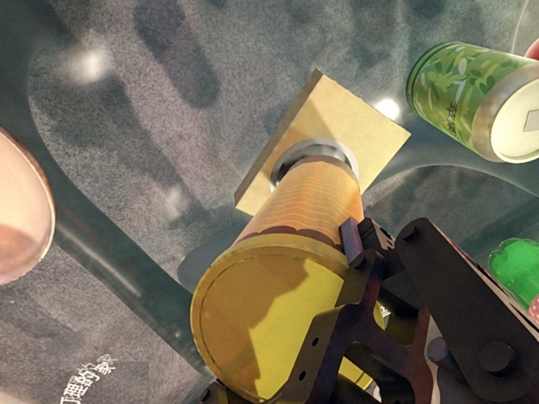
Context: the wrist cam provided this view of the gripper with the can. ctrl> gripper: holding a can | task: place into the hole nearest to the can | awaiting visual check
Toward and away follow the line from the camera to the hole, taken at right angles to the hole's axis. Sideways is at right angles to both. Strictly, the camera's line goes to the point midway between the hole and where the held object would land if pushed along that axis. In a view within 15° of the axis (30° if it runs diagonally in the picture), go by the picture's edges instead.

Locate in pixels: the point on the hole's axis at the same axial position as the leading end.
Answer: [319, 189]
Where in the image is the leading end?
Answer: [320, 192]
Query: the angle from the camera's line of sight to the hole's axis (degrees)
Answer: 31°
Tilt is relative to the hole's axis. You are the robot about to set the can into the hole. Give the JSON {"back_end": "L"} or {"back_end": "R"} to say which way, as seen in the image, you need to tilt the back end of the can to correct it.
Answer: {"back_end": "R"}
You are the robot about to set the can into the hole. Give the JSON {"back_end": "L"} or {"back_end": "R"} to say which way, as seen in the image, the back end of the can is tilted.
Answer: {"back_end": "L"}
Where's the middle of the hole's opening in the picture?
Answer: [314, 180]
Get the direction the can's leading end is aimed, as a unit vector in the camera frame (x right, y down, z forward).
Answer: [0.20, -0.28, 0.94]
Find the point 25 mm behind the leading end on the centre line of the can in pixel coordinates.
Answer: [318, 200]
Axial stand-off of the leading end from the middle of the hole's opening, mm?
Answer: 17.3 mm
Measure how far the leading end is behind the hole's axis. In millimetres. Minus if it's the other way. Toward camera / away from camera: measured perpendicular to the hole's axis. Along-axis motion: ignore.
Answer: 3.6
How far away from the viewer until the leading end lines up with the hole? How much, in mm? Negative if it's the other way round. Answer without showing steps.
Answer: -3.6
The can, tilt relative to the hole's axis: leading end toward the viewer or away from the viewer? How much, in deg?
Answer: away, 22°
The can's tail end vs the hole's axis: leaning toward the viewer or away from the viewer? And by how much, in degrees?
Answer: toward, 22°
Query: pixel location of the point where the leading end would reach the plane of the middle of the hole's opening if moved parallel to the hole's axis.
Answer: [315, 183]
